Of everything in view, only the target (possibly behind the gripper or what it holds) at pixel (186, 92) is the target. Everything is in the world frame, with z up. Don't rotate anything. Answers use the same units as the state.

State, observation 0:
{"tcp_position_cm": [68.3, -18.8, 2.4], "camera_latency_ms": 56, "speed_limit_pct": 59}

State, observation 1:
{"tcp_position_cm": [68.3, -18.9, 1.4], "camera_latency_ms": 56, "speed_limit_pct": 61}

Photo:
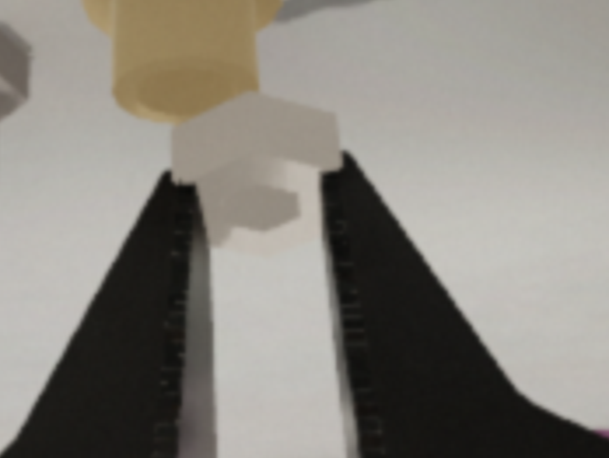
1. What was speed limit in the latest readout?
61%
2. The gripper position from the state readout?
[68.3, -18.9, 1.4]
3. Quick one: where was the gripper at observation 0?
[68.3, -18.8, 2.4]
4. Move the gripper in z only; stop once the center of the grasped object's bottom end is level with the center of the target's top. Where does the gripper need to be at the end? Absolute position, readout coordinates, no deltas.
[68.3, -18.9, 1.1]
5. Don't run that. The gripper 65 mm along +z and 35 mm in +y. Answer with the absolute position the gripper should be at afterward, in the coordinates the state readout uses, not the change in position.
[68.3, -15.4, 7.9]
